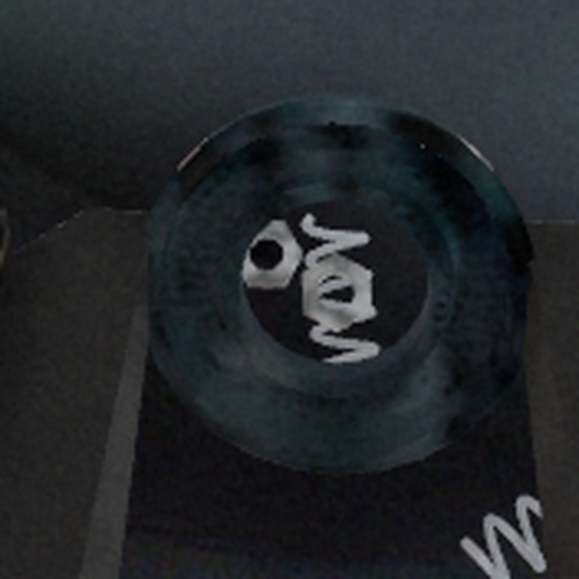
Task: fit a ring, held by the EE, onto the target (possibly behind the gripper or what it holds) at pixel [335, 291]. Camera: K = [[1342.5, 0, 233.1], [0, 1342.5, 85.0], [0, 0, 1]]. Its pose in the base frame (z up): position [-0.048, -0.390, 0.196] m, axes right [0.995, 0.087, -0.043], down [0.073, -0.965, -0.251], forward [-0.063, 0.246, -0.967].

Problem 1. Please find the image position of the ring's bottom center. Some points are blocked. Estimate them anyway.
(335, 276)

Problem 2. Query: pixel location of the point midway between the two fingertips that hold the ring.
(335, 219)

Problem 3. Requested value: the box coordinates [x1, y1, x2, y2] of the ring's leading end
[147, 92, 527, 448]

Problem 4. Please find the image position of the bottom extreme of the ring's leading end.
(340, 451)

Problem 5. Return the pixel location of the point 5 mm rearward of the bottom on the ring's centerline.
(334, 292)

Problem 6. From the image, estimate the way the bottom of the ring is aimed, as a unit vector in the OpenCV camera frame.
[0.09, -0.23, 0.97]

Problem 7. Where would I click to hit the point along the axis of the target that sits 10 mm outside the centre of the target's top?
(337, 283)

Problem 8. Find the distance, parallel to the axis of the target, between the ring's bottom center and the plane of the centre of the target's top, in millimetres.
Unclear from nearly end-on: about 1 to 20 mm. A look from the side would help.

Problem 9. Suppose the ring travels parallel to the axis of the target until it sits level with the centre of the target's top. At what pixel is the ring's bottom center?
(331, 289)

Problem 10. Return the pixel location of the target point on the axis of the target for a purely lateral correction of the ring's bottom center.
(338, 278)

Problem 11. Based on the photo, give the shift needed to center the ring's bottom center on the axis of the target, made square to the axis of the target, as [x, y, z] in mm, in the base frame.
[0.4, -0.2, 0.0]

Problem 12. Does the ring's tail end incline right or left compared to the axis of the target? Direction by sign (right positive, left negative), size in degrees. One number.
-3

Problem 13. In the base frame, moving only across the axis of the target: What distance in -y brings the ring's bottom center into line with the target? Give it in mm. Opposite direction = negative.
0.2

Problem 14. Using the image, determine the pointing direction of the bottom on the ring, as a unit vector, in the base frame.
[0.01, 0.47, -0.88]

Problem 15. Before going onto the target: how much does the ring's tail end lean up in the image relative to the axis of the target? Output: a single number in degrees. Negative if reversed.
-28
